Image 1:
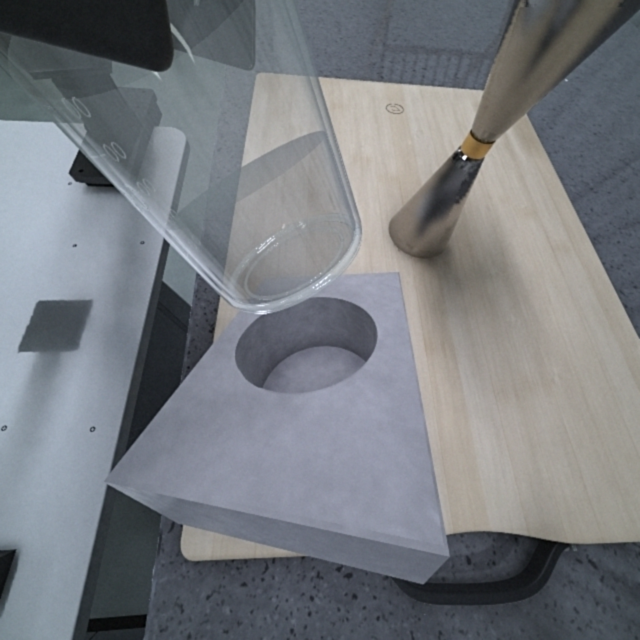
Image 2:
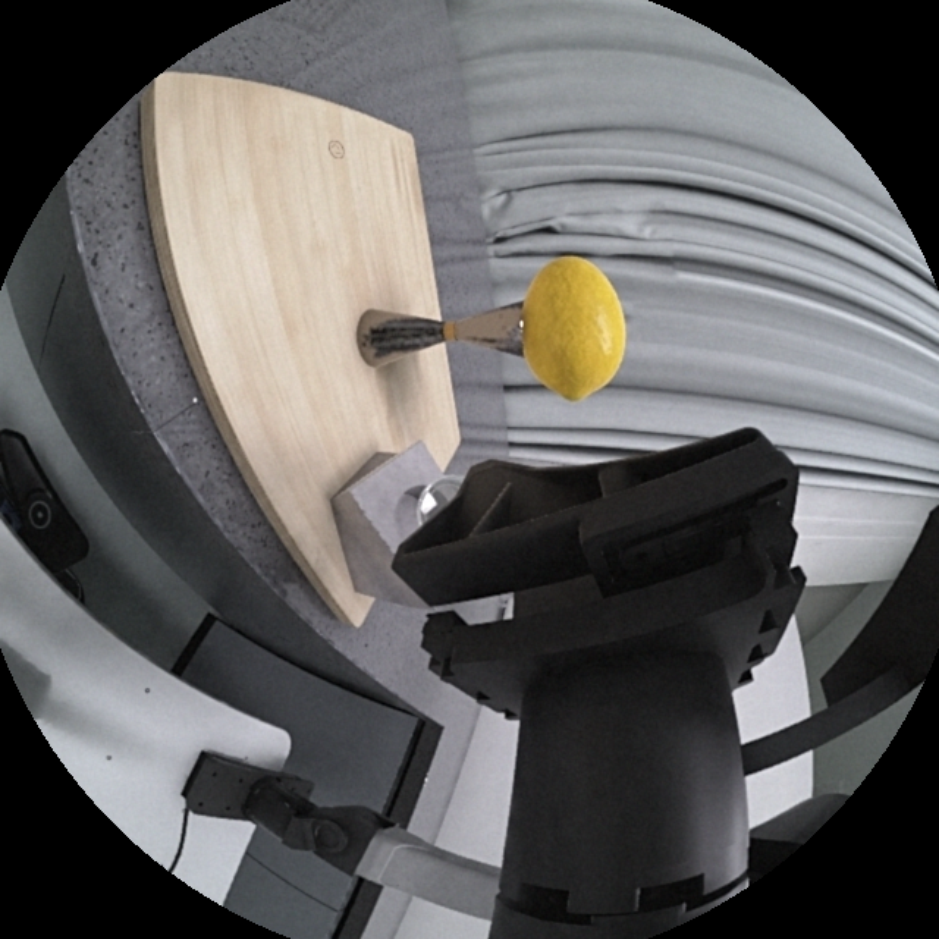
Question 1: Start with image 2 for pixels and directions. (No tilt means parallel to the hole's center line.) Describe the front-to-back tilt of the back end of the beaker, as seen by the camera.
Leaning toward the camera

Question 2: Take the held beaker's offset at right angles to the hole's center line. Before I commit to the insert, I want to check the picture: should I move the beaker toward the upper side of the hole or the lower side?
Move it toward the lower side in the picture.

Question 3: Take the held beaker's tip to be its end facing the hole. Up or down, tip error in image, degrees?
Up 16°

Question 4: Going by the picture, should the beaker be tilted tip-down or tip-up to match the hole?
tip-down

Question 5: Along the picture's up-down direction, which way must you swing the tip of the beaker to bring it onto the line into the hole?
Downward

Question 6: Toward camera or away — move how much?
1.5 mm away from the camera.

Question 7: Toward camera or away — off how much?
1.5 mm toward the camera.

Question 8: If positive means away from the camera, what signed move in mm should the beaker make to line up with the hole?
+1.5 mm
